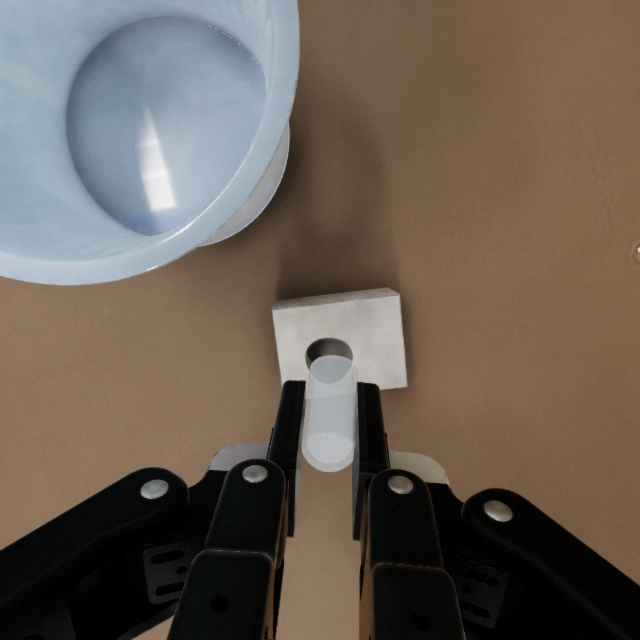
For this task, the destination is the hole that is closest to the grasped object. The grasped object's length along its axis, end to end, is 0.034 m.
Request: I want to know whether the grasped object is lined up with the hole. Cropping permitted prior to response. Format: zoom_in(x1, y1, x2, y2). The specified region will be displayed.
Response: zoom_in(240, 340, 420, 520)
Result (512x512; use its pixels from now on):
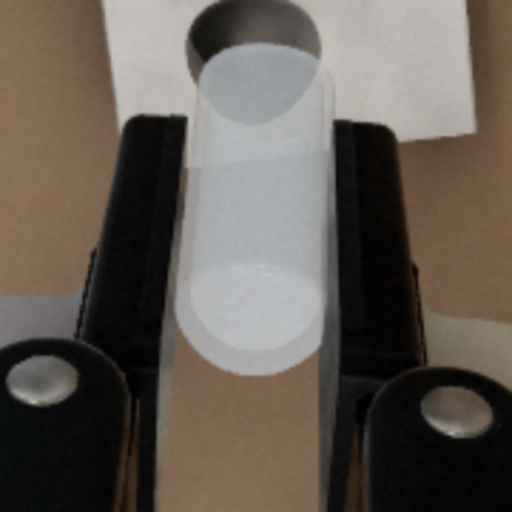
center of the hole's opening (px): (253, 57)
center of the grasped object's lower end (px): (265, 95)
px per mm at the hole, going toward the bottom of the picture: 7.7
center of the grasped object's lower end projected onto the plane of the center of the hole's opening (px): (257, 60)
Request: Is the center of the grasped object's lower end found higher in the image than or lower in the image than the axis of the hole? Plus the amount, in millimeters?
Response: 0.4 mm lower
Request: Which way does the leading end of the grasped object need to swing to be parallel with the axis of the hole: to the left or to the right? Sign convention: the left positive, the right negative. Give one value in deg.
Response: 5.4
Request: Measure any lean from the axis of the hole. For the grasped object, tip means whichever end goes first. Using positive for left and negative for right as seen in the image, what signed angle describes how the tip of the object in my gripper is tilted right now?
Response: -5.4°
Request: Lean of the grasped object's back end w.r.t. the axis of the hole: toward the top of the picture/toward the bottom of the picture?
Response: down
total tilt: 22.9 degrees
